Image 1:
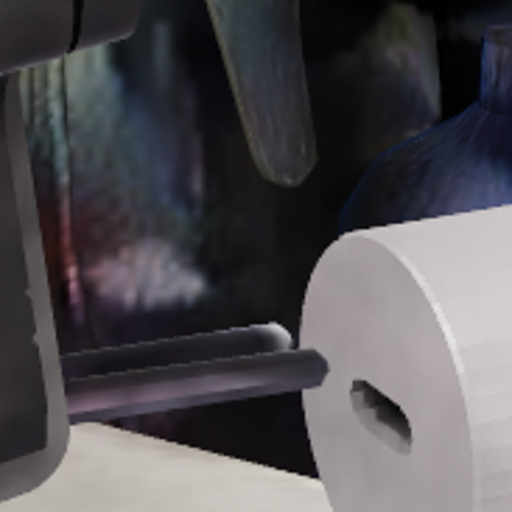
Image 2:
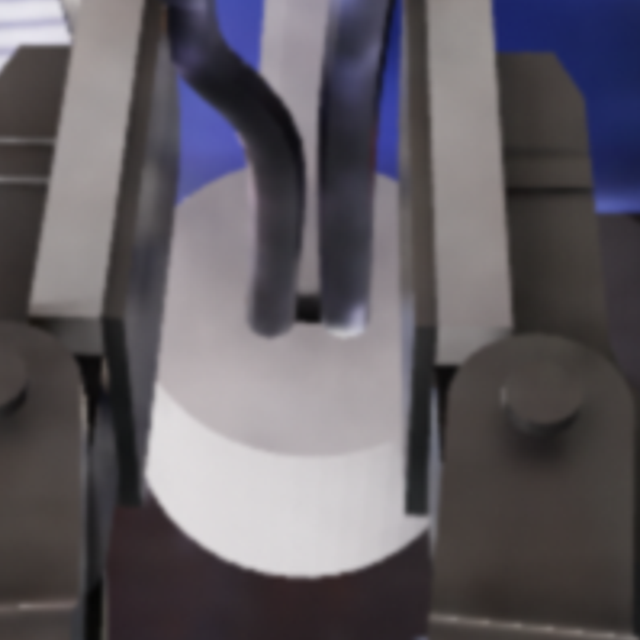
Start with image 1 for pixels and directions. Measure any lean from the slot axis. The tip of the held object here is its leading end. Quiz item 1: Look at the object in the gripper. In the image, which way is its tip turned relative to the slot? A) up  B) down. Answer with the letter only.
B
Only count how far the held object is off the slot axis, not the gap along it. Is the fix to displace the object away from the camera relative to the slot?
Yes
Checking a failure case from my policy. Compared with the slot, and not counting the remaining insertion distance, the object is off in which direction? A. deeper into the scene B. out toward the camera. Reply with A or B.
B
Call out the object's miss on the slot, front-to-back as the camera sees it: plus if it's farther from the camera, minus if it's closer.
-4 mm
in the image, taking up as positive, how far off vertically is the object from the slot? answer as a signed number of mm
+7 mm
